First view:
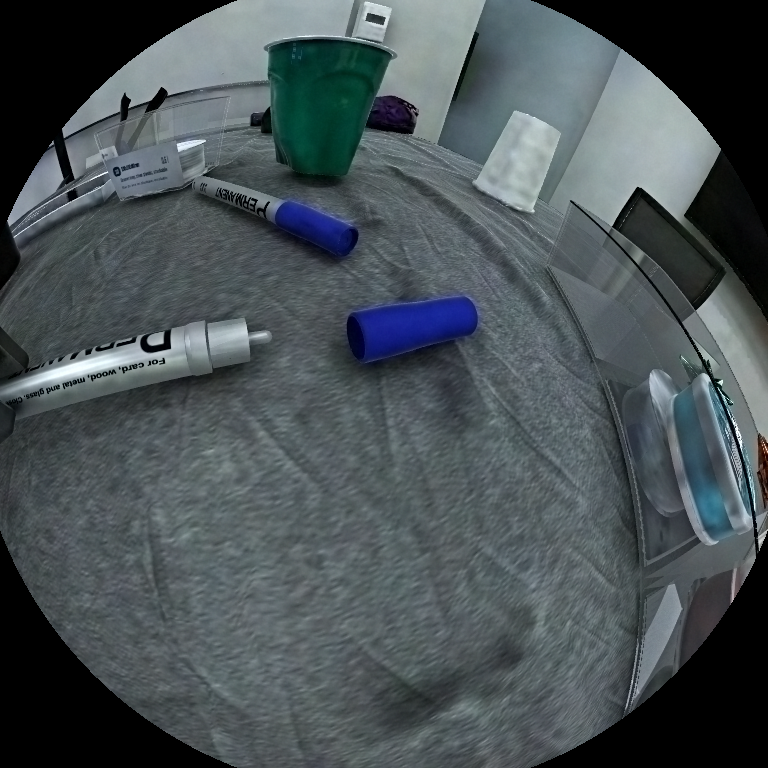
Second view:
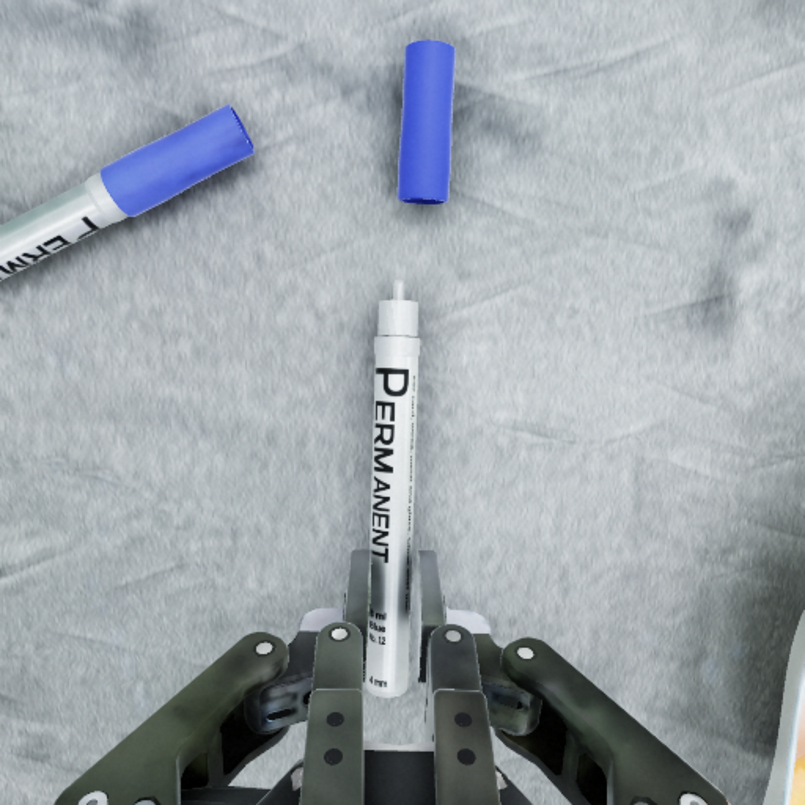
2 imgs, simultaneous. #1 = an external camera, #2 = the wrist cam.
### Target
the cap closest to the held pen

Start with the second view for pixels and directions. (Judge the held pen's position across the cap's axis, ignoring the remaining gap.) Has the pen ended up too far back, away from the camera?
No
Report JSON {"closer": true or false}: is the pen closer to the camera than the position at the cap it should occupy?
{"closer": true}
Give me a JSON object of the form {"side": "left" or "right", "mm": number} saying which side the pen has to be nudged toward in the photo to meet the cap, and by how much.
{"side": "right", "mm": 6}
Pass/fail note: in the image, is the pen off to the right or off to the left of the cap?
Off to the left
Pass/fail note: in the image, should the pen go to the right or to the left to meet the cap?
To the right
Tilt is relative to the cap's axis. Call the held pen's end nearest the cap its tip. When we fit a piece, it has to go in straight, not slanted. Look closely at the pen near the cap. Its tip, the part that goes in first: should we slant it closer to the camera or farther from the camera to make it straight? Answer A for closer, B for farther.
A
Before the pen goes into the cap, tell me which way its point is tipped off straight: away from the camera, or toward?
Away
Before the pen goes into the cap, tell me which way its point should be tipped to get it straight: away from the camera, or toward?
Toward
